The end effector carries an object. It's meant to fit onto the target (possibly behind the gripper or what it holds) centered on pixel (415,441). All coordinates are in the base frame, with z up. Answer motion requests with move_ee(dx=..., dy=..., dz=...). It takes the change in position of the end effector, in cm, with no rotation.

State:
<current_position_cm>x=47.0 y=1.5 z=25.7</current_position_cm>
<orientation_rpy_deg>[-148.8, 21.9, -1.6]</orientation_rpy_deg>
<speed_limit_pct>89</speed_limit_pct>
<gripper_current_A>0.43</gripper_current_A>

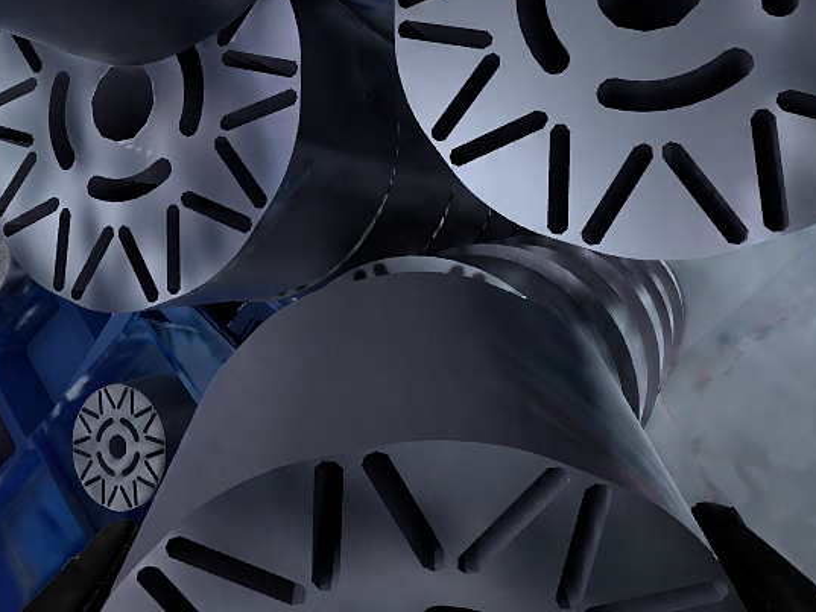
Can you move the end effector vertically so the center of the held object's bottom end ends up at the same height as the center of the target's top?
move_ee(dx=0.0, dy=0.0, dz=-2.3)

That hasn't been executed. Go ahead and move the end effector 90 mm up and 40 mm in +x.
move_ee(dx=4.0, dy=0.0, dz=9.0)
